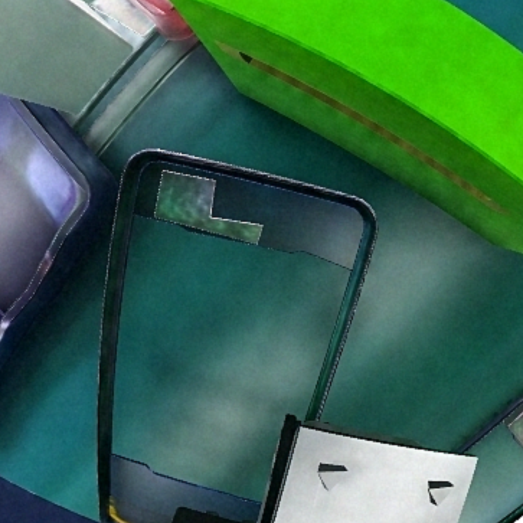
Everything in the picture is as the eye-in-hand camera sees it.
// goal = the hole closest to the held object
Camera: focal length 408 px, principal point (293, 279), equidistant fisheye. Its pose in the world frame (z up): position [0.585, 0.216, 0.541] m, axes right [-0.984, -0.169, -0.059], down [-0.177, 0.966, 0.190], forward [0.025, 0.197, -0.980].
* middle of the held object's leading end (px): (253, 169)
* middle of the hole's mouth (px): (366, 122)
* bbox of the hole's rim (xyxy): [237, 50, 491, 199]
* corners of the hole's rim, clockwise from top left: (237, 50), (491, 199), (479, 199), (243, 61)
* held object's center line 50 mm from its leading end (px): (218, 329)
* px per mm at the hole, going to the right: 3.8
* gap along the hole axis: 0.026 m
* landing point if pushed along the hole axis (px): (299, 91)

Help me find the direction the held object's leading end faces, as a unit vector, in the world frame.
[-0.08, -1.00, 0.05]

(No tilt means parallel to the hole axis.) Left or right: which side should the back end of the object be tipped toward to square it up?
Left

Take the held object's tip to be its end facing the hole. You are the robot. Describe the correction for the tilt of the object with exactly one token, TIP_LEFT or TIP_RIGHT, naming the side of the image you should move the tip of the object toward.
TIP_RIGHT

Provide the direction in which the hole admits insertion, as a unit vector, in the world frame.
[-0.34, -0.94, 0.00]

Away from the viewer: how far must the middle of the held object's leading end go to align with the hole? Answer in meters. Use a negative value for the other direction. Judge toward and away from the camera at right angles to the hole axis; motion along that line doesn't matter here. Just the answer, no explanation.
-0.010

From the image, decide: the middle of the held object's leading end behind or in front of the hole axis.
behind

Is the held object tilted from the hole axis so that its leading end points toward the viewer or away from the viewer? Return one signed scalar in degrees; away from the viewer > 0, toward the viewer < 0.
-1.4

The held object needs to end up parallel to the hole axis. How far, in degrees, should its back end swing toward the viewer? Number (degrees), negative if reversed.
1.4

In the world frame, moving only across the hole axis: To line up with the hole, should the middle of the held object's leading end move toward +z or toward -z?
+z

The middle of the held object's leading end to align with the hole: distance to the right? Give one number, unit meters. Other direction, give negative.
0.020

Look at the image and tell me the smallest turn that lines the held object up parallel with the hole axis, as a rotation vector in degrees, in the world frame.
[3, -1, -15]
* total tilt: 15.7 deg
